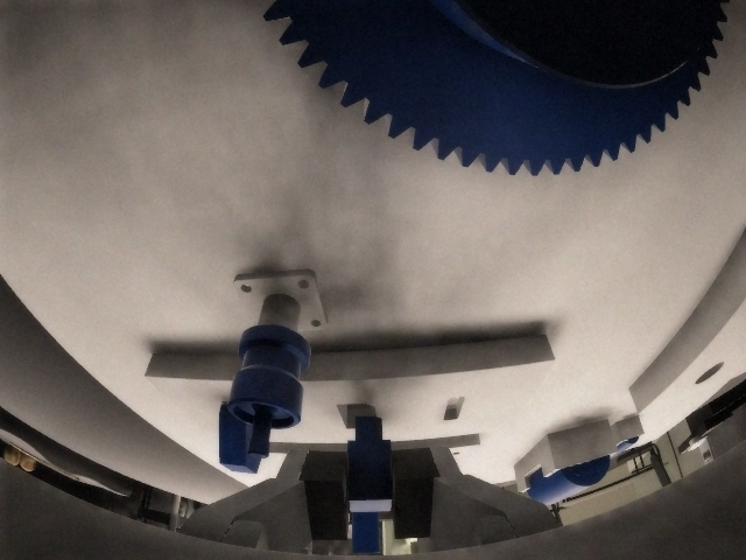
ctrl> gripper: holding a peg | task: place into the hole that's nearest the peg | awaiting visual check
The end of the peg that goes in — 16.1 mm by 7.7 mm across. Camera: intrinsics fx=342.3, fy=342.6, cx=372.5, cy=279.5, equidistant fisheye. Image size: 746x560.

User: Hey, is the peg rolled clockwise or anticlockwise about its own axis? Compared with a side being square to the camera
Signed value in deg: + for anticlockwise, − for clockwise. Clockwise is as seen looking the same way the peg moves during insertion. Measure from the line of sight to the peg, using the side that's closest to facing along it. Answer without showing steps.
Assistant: 0

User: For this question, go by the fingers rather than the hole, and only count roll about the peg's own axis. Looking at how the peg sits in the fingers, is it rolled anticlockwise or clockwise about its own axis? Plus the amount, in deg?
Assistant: 1 deg clockwise

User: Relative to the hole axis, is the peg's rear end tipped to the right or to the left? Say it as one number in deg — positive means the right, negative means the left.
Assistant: 0

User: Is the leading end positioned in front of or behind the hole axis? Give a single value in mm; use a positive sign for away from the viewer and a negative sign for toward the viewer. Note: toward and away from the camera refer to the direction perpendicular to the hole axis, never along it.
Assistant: 2.8

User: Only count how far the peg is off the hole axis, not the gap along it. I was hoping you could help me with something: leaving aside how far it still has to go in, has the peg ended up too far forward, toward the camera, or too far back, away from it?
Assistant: back
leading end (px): [368, 426]
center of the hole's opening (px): [359, 417]
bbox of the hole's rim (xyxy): [337, 404, 377, 428]
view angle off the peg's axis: 67 deg
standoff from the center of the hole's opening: 2.0 mm
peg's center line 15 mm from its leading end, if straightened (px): [369, 473]
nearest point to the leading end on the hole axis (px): [359, 423]
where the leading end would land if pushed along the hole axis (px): [368, 420]
